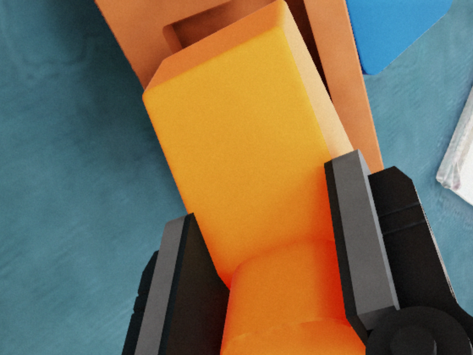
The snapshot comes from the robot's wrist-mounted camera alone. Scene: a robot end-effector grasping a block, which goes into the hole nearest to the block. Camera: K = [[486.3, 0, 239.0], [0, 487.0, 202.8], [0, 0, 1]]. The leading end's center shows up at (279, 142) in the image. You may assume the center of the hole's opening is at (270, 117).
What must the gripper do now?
Swing the block's back end 4.3° right and 3.8° farther from the camera, pivoting on its leading end. Turn it 7.9° clockwise, as seen from its back end. Move the block 2 mm left. Then slide it straight in.
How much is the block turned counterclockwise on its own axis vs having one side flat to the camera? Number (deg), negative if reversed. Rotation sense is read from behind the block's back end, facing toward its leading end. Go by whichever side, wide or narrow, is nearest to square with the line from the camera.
29.5
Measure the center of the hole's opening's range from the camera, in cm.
13.7 cm
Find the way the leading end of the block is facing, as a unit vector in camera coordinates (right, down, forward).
[0.11, -0.61, 0.78]
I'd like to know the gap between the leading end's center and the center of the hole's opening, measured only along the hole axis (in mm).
13 mm
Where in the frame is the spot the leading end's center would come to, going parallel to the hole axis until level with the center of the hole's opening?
(278, 116)
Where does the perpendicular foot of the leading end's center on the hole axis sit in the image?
(271, 143)
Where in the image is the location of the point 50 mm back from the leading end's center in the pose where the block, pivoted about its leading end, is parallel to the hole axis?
(290, 299)
